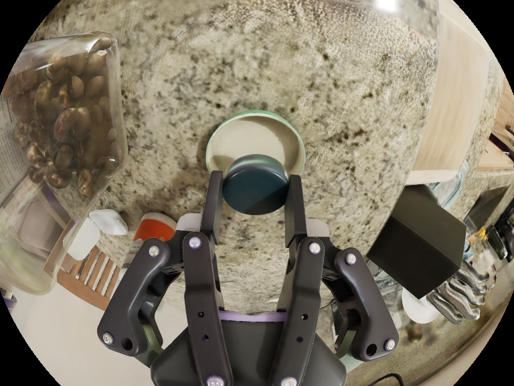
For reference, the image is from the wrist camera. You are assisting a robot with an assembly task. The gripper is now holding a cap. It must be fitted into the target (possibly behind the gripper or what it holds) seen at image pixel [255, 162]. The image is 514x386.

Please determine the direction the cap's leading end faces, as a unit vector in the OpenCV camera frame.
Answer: [-0.02, -0.71, 0.70]
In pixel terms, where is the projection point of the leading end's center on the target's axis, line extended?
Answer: (256, 180)
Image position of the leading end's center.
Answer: (255, 180)
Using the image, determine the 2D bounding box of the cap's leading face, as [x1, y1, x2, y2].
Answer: [224, 153, 287, 201]
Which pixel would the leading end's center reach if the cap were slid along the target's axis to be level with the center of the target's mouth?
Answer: (255, 162)
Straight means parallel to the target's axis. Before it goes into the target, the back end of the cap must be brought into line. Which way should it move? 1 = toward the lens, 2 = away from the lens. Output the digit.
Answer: 1
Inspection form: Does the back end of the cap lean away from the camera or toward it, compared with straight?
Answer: The back end leans 4.4° away from the camera.
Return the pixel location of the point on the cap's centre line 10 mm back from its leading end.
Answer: (256, 191)
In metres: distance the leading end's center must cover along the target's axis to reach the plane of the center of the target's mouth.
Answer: 0.0209 m
